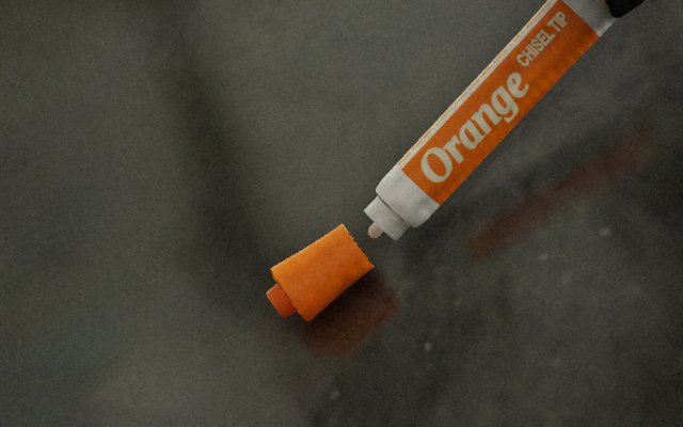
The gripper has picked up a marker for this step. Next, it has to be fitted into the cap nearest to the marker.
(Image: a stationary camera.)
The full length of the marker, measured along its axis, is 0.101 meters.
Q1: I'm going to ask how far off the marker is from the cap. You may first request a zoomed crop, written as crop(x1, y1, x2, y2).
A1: crop(300, 70, 540, 310)
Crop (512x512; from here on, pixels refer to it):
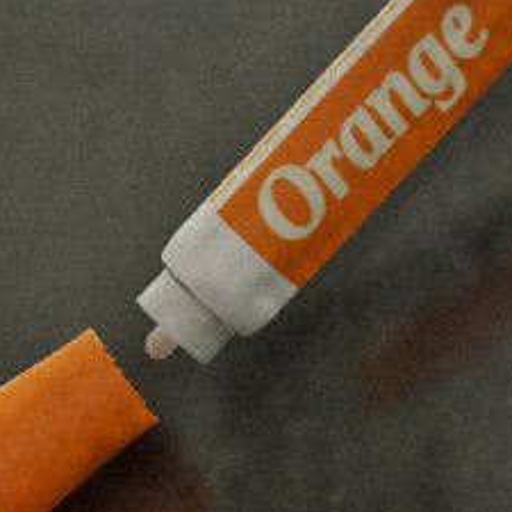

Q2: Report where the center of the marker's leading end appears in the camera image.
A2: (149, 355)

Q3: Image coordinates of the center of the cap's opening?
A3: (123, 374)

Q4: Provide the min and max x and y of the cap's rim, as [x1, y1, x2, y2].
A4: [93, 333, 153, 416]

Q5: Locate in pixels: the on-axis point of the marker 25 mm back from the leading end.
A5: (280, 214)

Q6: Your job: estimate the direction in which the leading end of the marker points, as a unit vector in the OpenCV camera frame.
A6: [-0.68, 0.73, 0.09]

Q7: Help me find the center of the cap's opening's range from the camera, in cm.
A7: 61.8 cm

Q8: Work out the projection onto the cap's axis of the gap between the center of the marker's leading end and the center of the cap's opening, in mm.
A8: 4.2

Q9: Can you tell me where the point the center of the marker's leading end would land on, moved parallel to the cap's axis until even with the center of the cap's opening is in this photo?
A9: (123, 374)

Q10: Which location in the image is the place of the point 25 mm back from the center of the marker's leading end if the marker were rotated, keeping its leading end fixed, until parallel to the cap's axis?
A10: (304, 241)

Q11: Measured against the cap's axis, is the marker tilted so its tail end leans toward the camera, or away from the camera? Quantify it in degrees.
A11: 4.6° toward

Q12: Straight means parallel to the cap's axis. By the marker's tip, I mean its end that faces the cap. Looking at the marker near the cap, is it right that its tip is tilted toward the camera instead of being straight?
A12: No

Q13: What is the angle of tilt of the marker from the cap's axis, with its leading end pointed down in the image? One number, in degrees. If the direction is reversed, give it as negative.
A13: 10.8
